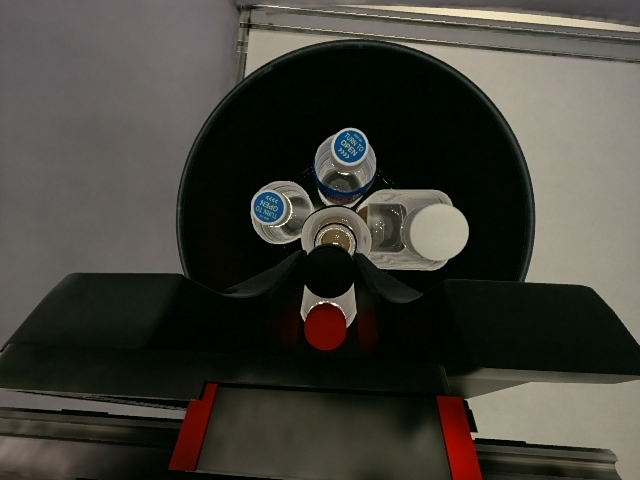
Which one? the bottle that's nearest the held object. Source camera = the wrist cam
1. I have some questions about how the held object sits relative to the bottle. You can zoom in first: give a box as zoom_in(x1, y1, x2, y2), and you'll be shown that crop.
zoom_in(270, 190, 390, 310)
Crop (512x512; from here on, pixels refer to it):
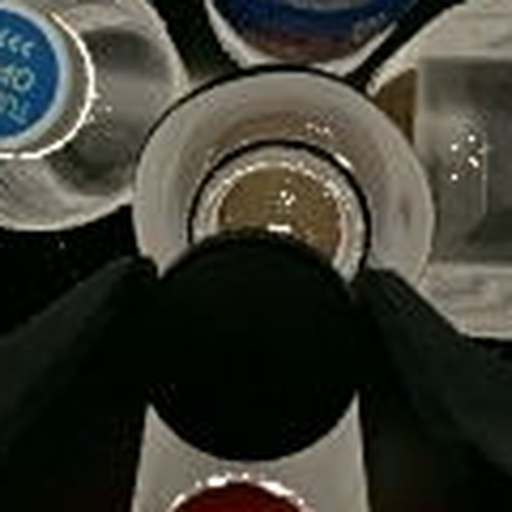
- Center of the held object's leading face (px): (251, 334)
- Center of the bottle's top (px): (277, 236)
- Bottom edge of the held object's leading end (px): (251, 440)
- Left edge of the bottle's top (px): (197, 236)
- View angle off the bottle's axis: 5°
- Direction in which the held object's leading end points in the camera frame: [0.07, -0.09, 0.99]
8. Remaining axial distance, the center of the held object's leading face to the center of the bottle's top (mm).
Unclear from nearly end-on: about 7 to 24 mm. A look from the side would help.
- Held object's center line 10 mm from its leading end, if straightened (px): (248, 348)
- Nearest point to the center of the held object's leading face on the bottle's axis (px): (276, 248)
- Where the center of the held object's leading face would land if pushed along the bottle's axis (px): (256, 313)
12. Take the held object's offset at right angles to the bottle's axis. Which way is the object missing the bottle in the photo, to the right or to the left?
It's missing it to the left.
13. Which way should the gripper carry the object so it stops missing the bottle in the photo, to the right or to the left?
It should carry it to the right.
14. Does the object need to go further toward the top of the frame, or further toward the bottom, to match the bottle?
Further toward the top
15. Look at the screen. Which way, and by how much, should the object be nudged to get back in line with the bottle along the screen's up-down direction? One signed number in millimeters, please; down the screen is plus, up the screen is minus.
-12.1 mm
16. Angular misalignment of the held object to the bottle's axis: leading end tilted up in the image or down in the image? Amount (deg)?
Up, 2°
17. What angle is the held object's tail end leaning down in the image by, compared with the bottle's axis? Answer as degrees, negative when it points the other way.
2
